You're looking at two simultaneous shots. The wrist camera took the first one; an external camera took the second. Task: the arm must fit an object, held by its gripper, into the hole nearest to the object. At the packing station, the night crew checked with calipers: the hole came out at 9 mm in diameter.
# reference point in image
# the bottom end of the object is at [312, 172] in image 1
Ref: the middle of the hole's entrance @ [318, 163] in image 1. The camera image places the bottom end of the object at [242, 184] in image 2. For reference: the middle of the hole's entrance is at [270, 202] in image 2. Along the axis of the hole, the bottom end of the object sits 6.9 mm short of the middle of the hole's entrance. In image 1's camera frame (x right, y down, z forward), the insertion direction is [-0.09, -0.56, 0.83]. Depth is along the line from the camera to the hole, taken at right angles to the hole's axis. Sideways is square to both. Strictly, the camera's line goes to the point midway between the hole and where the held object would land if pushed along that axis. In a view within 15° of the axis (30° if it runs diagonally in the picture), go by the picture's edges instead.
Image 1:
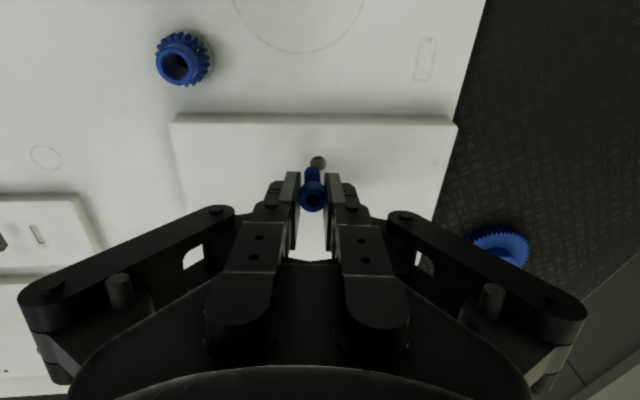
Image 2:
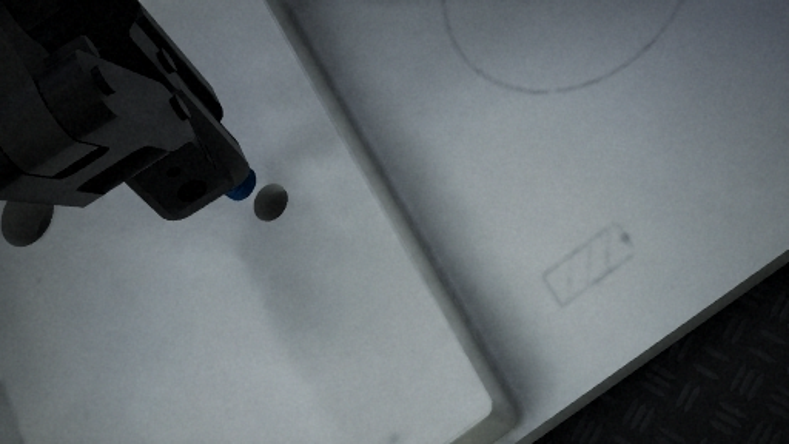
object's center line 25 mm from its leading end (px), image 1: [312, 196]
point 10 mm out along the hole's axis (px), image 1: [319, 172]
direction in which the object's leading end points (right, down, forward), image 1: [-0.03, -0.52, 0.85]
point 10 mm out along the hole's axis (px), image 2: [246, 187]
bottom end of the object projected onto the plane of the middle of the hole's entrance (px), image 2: [258, 194]
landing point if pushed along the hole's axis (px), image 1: [311, 166]

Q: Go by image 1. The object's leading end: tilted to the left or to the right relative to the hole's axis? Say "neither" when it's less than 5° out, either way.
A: neither

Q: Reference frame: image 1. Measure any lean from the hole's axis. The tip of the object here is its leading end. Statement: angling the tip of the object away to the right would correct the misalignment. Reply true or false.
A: false

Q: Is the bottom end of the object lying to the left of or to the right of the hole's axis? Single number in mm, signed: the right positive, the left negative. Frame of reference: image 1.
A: -4

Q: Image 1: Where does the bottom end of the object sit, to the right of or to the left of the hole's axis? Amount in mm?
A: left, 4 mm

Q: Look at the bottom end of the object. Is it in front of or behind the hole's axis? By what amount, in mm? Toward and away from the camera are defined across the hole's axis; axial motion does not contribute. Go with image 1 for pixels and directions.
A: behind, 1 mm

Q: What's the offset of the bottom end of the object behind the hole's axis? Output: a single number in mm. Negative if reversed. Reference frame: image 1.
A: 1

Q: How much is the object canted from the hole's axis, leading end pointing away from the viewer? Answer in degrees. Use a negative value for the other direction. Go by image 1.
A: 3
